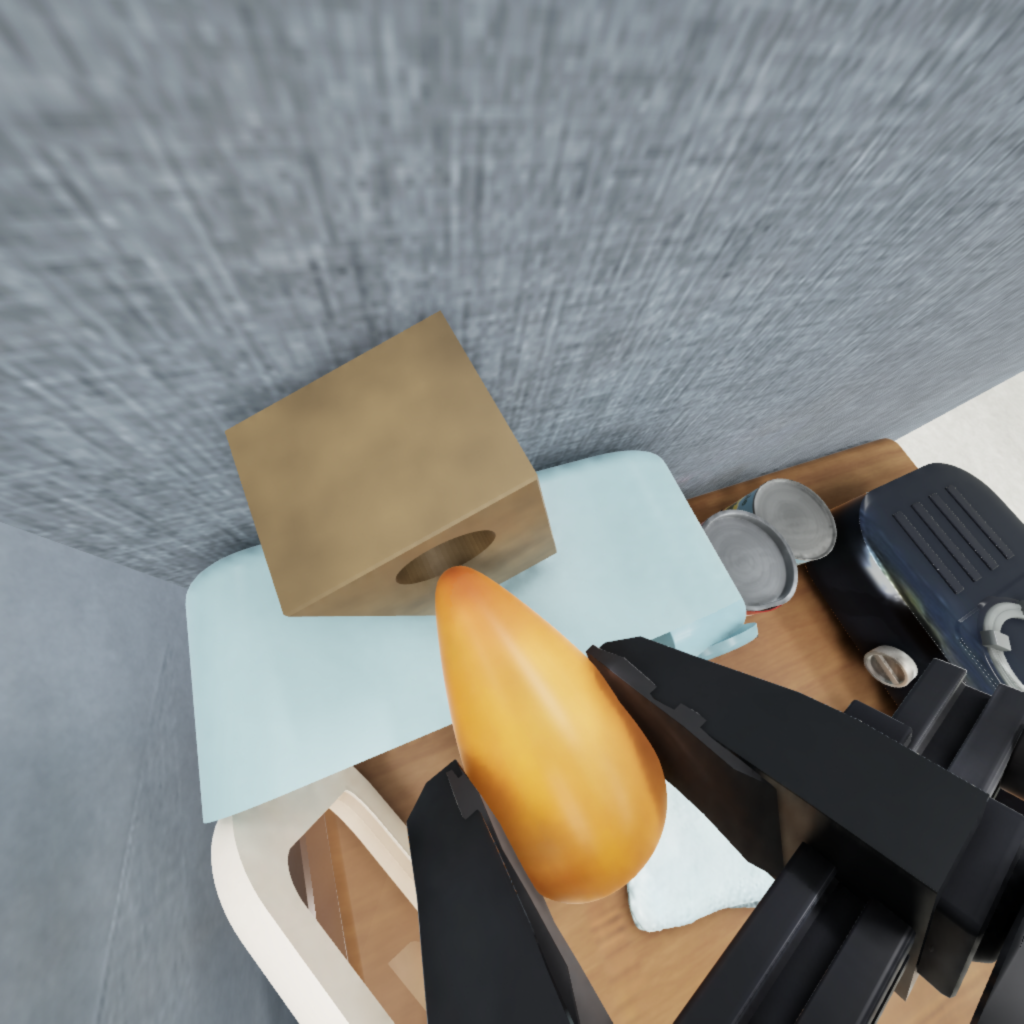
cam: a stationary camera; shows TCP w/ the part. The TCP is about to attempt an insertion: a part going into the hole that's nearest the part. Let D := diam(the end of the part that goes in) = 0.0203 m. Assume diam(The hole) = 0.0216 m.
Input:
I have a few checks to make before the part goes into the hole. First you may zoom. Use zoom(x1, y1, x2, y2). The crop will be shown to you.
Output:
zoom(240, 454, 810, 1024)
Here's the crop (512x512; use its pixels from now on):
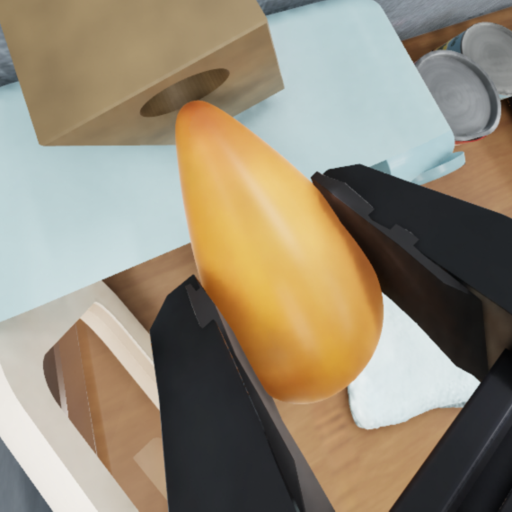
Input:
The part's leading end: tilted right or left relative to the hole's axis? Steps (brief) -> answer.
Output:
Leading end at (186, 103)
50 mm back along its center line: (313, 319)
If it were straight, that would be at (294, 332)
The difference has a component of 22.8 px right
At about 5.31 px/mm, that's 22.8 / 5.31 = 4.3 mm
Its back end leans asin(4.3 / 50) = 5° that way, so its leading end points left
Answer: Left
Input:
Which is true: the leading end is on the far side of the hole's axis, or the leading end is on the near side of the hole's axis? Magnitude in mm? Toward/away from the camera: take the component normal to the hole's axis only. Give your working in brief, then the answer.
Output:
Leading end at (186, 103), hole at (186, 93)
Gap along the axis ≈ 1.1 mm
Pushed straight in, it lands at (185, 99)
Its miss has a component of 4.5 px to the far side
Scale that way ≈ 1.11 px/mm
Offset = 4.5 / 1.11 = 4.1 mm
Answer: Far side, 4.1 mm
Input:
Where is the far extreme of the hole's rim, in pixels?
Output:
(191, 103)
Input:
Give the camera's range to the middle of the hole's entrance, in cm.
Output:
8.1 cm
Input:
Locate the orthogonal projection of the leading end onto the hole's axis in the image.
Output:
(188, 97)
